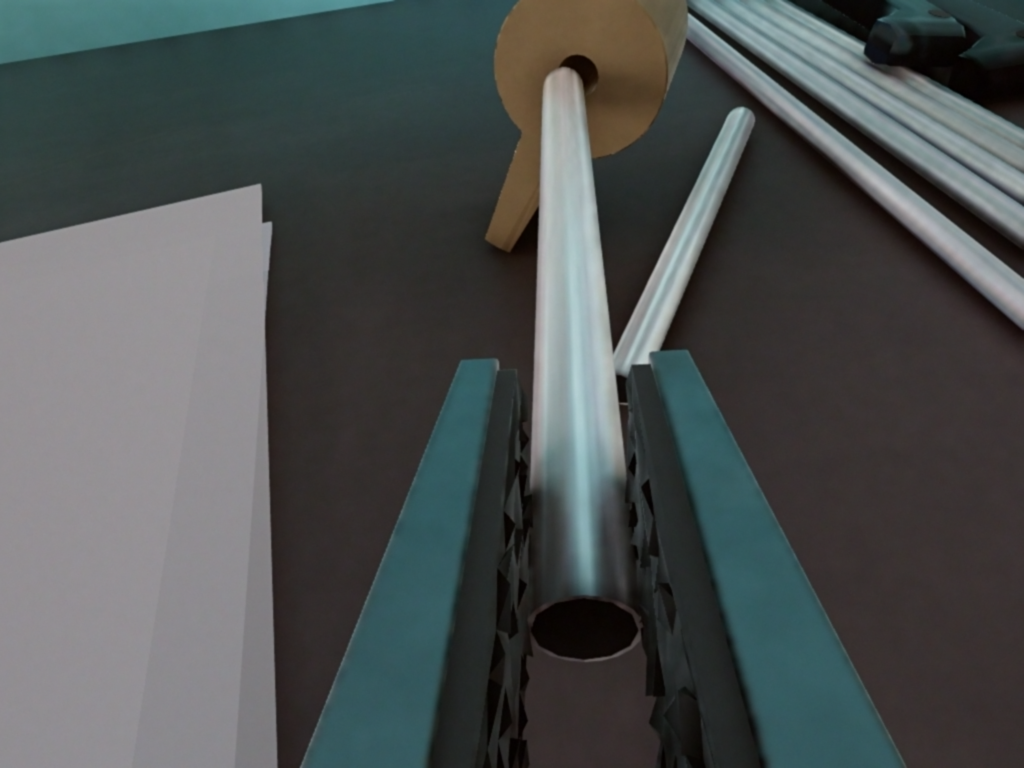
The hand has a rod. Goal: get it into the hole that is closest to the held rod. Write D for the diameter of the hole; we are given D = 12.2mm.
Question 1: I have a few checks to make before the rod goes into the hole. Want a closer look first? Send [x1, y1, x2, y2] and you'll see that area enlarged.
[470, 30, 620, 180]
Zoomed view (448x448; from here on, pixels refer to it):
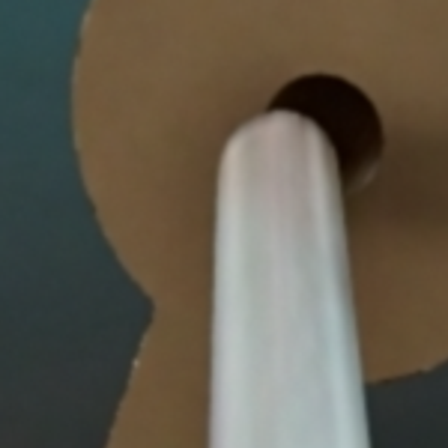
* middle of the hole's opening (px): (322, 138)
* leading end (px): (278, 173)
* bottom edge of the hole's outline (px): (318, 201)
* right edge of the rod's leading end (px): (337, 176)
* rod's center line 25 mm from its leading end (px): (281, 260)
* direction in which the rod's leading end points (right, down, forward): [0.04, -0.63, 0.78]
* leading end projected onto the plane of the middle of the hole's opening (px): (296, 144)
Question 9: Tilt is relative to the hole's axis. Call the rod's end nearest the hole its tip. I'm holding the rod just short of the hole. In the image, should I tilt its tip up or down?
Up
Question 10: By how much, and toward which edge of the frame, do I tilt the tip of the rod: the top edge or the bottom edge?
6° toward the top edge
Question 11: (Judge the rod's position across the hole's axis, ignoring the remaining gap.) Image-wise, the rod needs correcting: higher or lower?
Higher
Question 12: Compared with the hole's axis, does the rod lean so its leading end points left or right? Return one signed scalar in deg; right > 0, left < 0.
-15
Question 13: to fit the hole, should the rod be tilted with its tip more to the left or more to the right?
right
